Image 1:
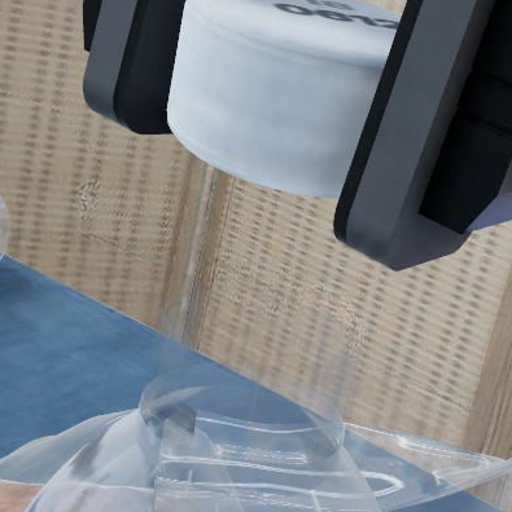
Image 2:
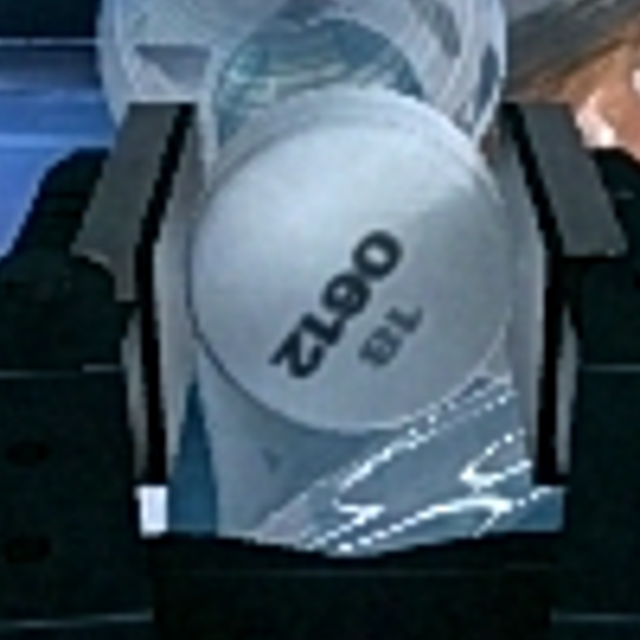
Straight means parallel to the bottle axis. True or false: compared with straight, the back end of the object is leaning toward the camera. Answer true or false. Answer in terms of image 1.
true
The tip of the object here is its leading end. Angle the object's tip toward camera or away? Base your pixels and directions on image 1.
toward
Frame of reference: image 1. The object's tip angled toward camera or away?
away
